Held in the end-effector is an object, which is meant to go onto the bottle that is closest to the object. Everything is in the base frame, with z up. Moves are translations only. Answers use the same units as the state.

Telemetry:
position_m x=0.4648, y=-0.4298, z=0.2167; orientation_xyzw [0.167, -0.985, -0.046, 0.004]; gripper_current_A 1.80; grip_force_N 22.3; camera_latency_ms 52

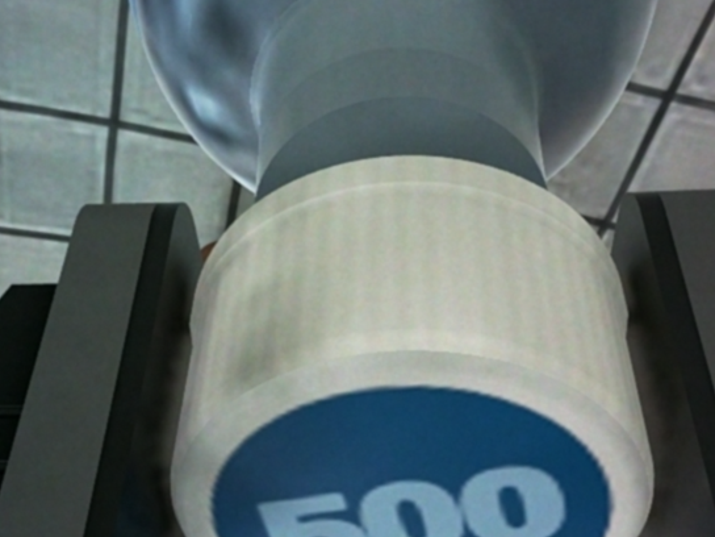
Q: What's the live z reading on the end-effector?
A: 0.2167 m
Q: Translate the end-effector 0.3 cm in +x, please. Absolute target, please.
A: x=0.4678, y=-0.4298, z=0.2167
